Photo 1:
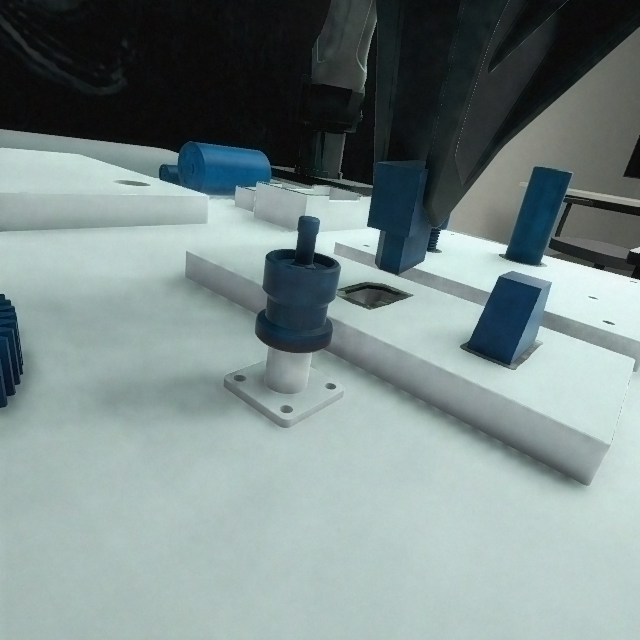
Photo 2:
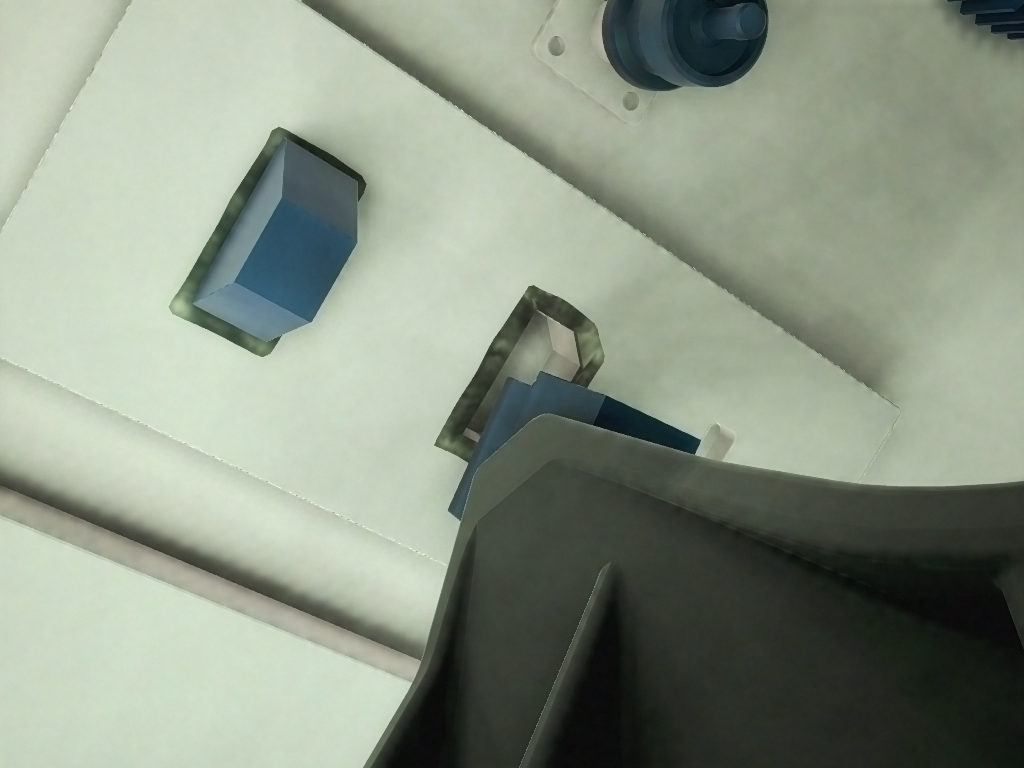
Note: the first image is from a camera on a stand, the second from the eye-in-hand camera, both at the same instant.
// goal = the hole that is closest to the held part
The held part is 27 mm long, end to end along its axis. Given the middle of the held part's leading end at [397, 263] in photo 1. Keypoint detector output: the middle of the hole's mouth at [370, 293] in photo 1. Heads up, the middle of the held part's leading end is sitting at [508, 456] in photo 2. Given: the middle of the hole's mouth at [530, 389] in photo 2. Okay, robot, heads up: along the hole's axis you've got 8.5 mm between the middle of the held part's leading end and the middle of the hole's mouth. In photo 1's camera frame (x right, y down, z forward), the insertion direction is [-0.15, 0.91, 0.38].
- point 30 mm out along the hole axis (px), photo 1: [393, 182]
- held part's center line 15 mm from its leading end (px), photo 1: [407, 210]
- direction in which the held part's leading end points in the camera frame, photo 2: [-0.38, -0.16, 0.91]
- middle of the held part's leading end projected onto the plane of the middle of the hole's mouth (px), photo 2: [486, 435]
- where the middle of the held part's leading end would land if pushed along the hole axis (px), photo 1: [391, 291]
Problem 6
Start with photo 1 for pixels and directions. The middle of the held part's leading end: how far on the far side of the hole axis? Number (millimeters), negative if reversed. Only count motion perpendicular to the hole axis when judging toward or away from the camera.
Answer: 5.9
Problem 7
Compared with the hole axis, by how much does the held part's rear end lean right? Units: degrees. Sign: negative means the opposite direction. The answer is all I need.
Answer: -2
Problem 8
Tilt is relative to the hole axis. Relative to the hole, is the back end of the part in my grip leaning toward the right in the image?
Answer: No
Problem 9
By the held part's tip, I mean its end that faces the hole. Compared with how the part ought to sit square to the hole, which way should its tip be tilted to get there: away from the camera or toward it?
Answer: Toward it
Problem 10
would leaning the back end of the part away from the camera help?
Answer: yes
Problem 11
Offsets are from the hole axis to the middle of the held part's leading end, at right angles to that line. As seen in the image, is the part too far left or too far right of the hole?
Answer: Too far right
